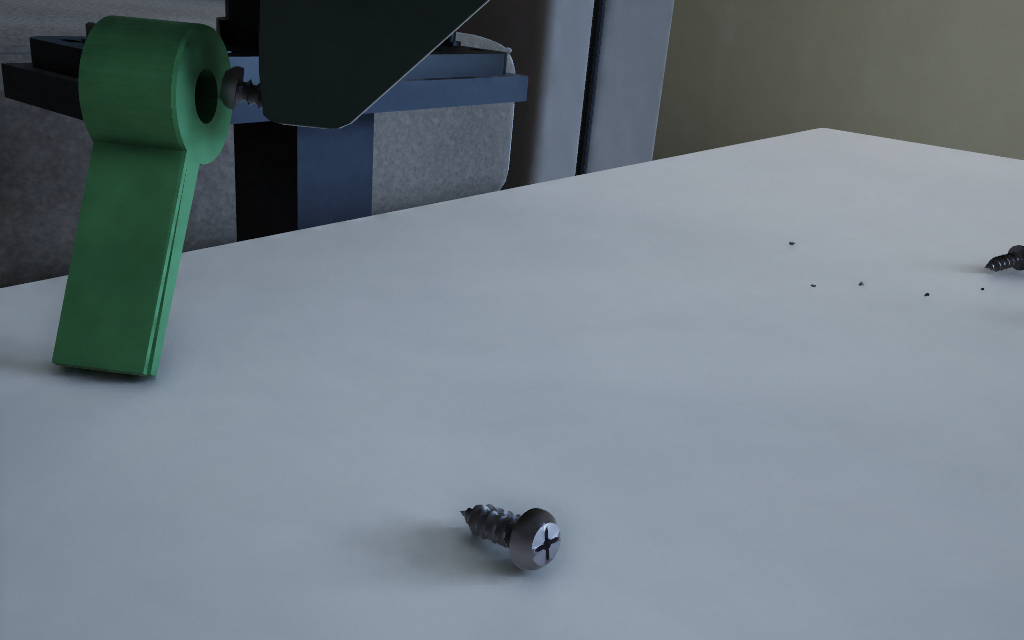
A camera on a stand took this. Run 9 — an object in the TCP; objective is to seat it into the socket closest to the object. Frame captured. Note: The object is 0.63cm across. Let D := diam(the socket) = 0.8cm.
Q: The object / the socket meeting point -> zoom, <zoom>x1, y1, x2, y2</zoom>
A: <zoom>140, 30, 270, 160</zoom>
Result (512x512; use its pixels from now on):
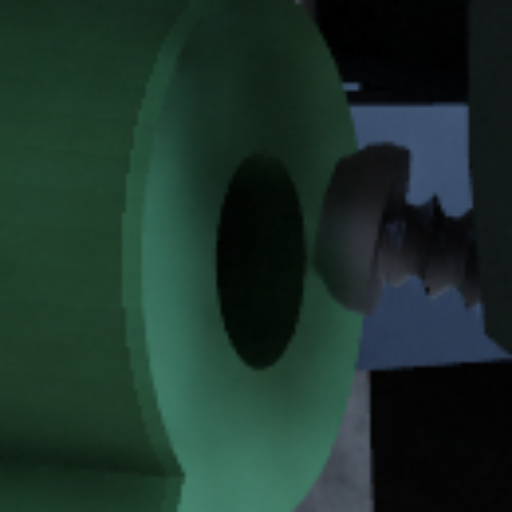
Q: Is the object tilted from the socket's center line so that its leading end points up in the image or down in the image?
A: up
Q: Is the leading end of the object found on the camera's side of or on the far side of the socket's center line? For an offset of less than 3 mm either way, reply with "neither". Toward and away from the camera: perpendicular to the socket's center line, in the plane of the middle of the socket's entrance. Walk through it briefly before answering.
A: Leading end at (326, 214), socket at (262, 261)
Gap along the axis ≈ 3.2 mm
Pushed straight in, it lands at (241, 206)
Its miss has a component of 22.1 px towards the camera
Scale that way ≈ 11.44 px/mm
Offset = 22.1 / 11.44 = 1.9 mm
Final answer: neither
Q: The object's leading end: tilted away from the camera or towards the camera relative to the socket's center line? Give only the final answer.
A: towards
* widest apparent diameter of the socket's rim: 219 px
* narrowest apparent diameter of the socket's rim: 90 px
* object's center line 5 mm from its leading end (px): (463, 255)
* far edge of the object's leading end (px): (339, 212)
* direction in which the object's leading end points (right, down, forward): [-0.94, -0.25, -0.22]
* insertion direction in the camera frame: [-0.99, -0.11, 0.07]
